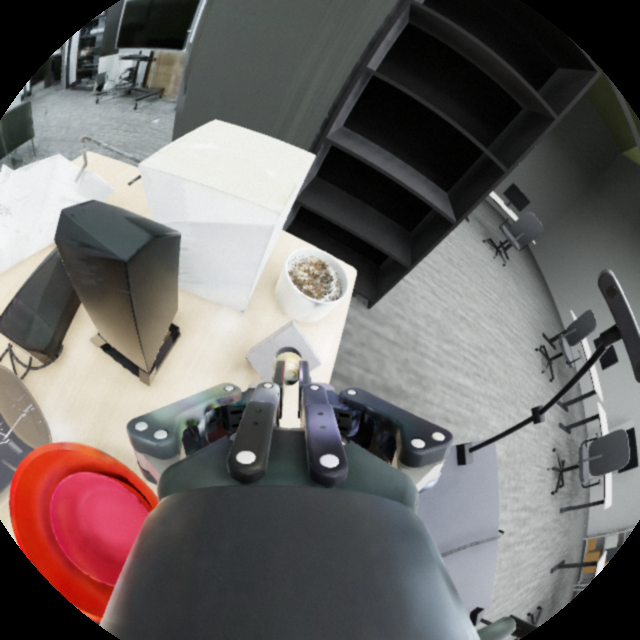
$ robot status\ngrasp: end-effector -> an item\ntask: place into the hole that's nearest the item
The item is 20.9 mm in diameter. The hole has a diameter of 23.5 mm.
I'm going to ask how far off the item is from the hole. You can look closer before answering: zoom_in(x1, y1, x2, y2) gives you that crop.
zoom_in(250, 310, 350, 410)
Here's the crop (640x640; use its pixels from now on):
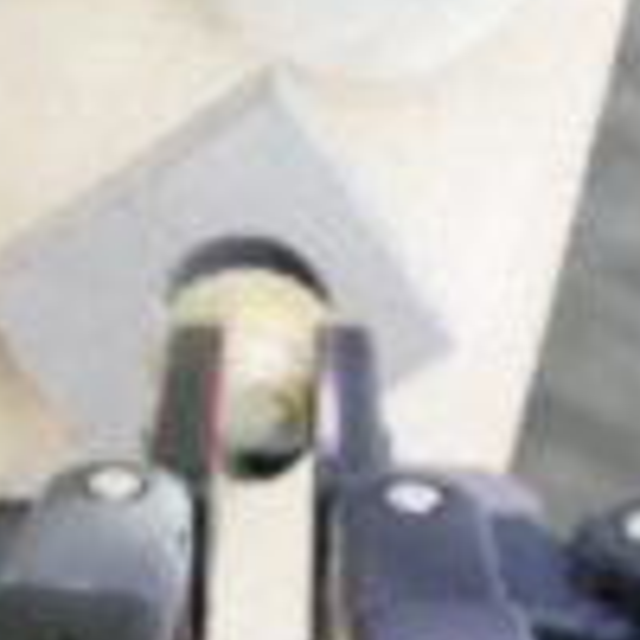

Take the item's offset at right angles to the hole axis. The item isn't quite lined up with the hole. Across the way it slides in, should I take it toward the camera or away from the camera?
away

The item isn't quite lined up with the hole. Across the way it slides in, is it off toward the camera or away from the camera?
toward

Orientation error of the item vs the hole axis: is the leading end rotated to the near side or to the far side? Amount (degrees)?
1 deg to the far side

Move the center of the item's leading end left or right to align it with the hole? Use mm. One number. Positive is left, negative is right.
0.6

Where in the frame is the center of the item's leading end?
(246, 363)

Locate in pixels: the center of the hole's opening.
(243, 320)

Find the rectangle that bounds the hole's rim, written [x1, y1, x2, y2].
[155, 235, 331, 403]

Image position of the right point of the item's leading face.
(343, 366)

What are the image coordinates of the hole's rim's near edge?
(246, 234)

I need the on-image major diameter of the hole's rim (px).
176

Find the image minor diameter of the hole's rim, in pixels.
168

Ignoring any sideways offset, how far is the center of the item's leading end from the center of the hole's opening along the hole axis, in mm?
Hard to tell from this far: about 22 to 45 mm. A closer look would settle it.

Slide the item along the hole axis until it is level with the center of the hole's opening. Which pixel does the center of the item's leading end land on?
(249, 270)

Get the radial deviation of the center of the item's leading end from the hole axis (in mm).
7.0
